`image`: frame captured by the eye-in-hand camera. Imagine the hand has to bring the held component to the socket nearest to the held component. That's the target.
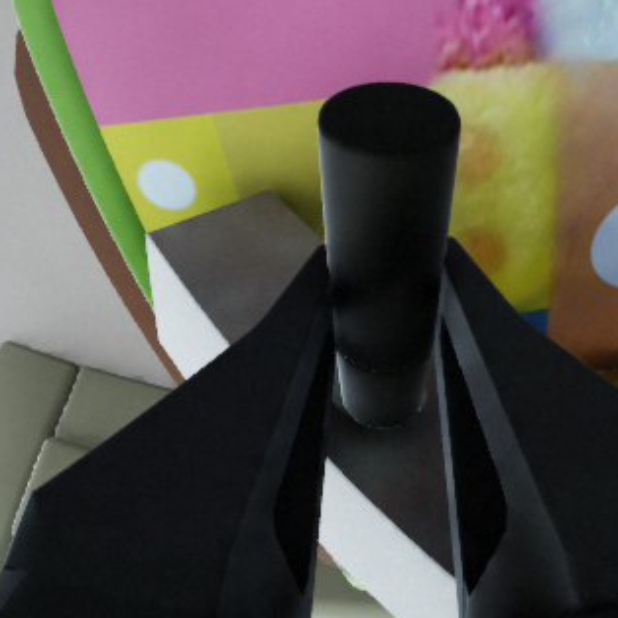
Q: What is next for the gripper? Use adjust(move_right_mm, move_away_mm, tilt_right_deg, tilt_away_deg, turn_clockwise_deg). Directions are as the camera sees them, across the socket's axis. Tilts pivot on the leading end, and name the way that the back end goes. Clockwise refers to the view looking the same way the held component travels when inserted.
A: adjust(-2.0, 4.8, 9, 2, 0)
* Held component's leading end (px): (382, 396)
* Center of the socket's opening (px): (377, 382)
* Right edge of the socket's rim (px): (427, 396)
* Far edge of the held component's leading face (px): (392, 365)
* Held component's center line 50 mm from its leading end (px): (386, 239)
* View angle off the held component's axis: 31°
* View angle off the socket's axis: 34°
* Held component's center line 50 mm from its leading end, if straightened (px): (433, 242)
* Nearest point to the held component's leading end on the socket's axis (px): (379, 377)
